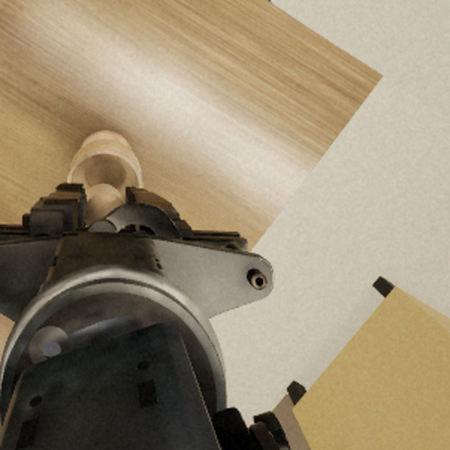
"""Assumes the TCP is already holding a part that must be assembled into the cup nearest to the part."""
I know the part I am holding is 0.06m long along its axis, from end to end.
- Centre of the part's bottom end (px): [102, 204]
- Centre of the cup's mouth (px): [104, 186]
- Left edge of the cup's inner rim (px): [70, 184]
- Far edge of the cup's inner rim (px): [103, 217]
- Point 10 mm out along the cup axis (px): [104, 193]
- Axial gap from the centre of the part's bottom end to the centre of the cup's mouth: 7 mm
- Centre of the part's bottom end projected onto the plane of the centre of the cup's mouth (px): [103, 199]
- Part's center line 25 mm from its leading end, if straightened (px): [101, 227]
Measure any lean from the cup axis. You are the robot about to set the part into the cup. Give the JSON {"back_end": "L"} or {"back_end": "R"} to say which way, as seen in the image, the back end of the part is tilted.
{"back_end": "R"}
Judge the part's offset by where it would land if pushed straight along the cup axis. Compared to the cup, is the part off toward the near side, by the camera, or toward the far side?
Toward the far side, 9 mm.
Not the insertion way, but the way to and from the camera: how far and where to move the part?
9 mm closer to the camera
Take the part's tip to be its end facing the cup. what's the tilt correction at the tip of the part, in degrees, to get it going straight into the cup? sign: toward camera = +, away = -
+23°
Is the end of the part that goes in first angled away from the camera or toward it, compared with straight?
away
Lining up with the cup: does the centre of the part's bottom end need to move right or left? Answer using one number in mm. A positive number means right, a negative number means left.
+1
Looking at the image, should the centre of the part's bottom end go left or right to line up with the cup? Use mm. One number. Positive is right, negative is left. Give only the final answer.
+1
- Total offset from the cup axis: 9 mm
